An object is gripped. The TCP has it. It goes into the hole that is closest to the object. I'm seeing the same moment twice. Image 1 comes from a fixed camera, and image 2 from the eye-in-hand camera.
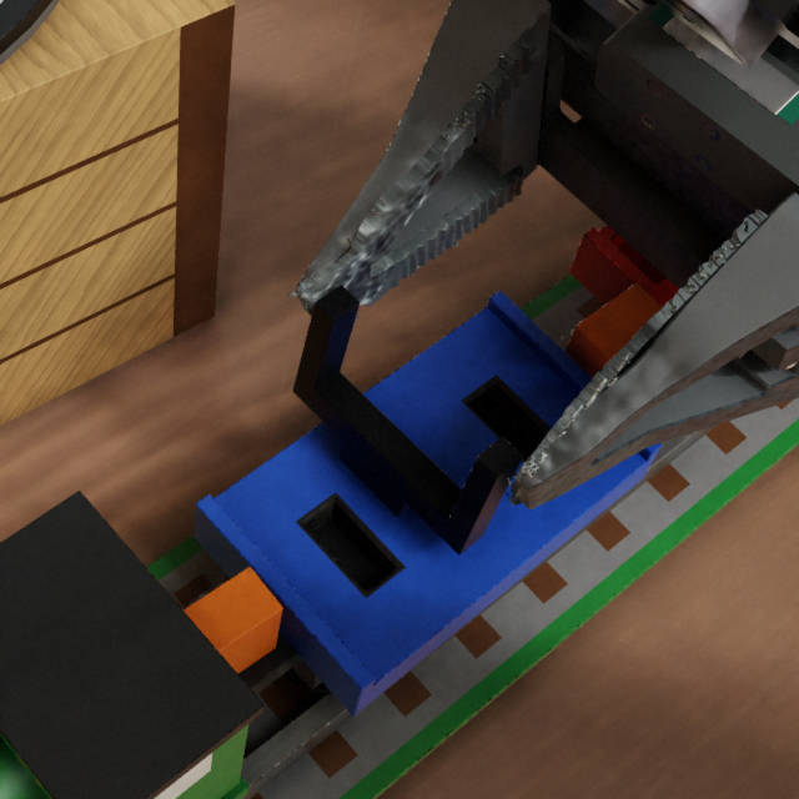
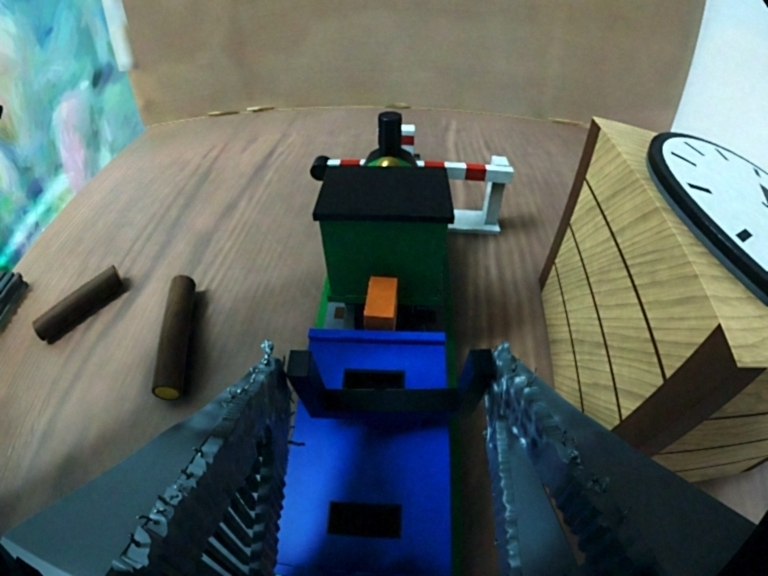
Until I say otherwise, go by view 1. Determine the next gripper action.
Tilt the object's rear end 2.8° to the left and 3.2° nearer to the camera, pivoting on its lower end. Roll it 2.2° clockwise, as seen from its rear end. Shift the object 2.6 mm to the left and 16.1 mm nearer to the camera. Then guide it straight in.
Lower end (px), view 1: [378, 482]
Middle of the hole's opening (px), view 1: [350, 544]
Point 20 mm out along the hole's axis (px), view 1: [360, 503]
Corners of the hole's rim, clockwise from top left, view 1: [302, 522], [335, 498], [399, 566], [366, 592]
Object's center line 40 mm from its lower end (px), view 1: [414, 385]
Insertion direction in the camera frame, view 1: [-0.14, 0.52, 0.85]
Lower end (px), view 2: [391, 417]
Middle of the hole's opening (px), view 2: [373, 382]
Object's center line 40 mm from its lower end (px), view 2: [390, 368]
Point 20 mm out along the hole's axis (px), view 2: [371, 355]
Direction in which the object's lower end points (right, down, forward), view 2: [0.02, 0.62, 0.79]
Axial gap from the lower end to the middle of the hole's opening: 1.7 mm
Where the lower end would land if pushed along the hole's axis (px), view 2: [391, 418]
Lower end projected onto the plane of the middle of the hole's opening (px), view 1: [377, 486]
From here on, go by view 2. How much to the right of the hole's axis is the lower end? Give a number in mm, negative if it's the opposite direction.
6.1
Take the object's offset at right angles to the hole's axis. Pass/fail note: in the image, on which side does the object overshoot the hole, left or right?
Right
